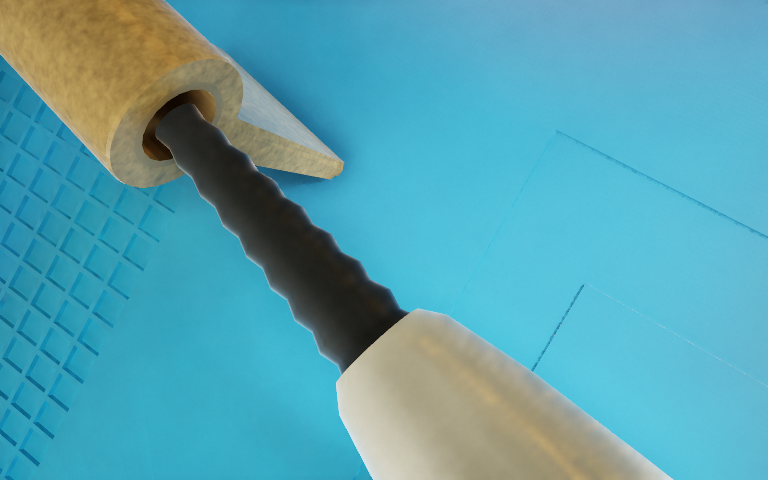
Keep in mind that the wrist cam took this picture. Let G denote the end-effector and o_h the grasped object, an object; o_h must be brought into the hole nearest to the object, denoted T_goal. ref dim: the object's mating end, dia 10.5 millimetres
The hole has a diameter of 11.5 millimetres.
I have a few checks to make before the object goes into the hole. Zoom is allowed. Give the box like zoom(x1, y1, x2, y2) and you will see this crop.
zoom(40, 0, 390, 350)
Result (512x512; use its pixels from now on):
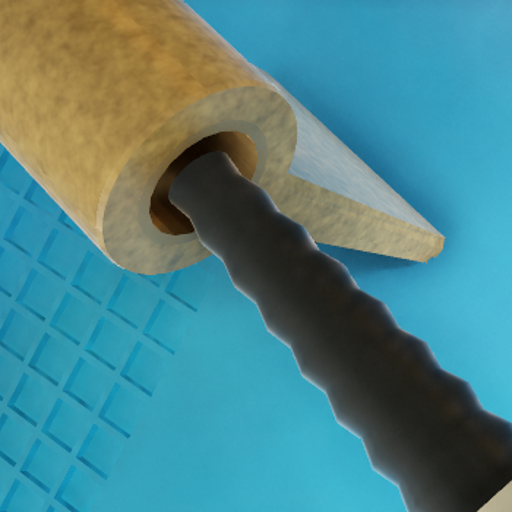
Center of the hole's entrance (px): (205, 184)
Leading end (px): (199, 178)
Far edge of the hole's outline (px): (230, 209)
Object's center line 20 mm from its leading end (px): (349, 345)
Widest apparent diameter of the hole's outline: 130 px
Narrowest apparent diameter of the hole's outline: 74 px
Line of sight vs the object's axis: 63°
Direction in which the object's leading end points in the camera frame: [-0.67, -0.72, 0.19]
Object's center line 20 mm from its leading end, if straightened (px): (350, 330)
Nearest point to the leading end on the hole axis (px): (212, 191)
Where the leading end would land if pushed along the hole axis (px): (191, 170)

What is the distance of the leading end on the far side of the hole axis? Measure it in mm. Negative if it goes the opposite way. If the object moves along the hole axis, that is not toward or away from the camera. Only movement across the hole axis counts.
-2.9

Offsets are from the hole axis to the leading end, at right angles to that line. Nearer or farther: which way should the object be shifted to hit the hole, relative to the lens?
Farther

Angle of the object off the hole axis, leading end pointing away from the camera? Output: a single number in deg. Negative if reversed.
-7

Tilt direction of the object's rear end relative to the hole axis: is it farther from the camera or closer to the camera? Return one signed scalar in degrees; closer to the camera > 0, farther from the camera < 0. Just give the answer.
-7
